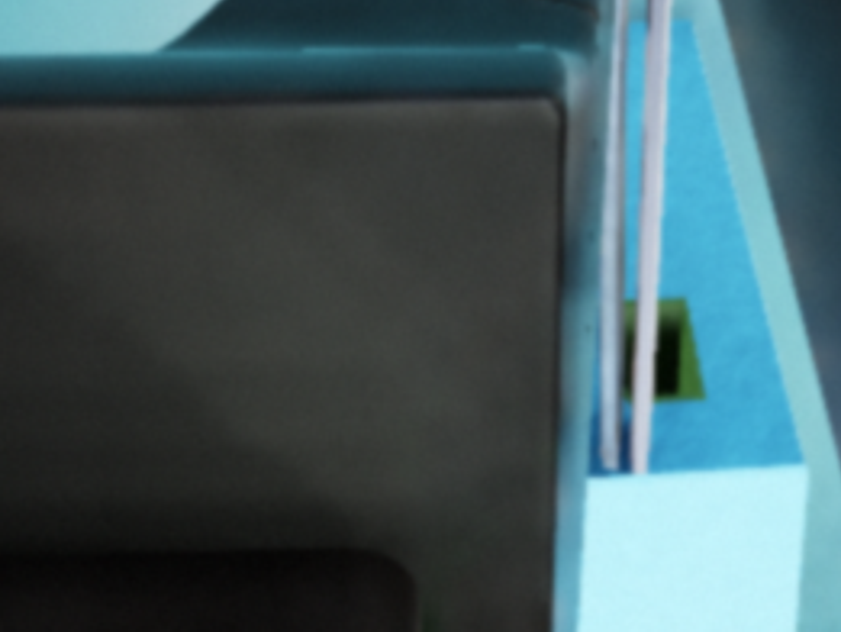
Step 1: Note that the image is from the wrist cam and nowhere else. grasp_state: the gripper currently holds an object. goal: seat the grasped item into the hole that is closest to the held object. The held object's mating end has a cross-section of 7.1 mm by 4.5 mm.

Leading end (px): x=625, y=442
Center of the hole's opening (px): x=654, y=348
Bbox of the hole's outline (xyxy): [611, 303, 700, 397]
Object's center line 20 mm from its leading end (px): x=632, y=274
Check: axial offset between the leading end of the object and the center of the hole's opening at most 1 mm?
Yes
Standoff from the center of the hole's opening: 0.4 mm
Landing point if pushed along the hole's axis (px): x=625, y=445
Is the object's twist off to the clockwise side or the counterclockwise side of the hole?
clockwise
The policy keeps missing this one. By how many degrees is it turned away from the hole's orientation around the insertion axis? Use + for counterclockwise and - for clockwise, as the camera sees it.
-13°
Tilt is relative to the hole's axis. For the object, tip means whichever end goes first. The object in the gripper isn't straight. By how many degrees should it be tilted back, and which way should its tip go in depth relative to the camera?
4°, tip toward the camera
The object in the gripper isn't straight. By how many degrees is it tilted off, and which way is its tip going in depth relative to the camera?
4°, tip away from the camera
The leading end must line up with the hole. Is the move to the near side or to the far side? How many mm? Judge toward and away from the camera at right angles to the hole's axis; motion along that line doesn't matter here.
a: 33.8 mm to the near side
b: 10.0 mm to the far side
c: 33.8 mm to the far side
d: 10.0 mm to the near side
b
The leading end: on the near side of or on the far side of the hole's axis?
Near side
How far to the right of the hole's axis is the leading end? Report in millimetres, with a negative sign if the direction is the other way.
-2.3
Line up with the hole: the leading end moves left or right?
Right
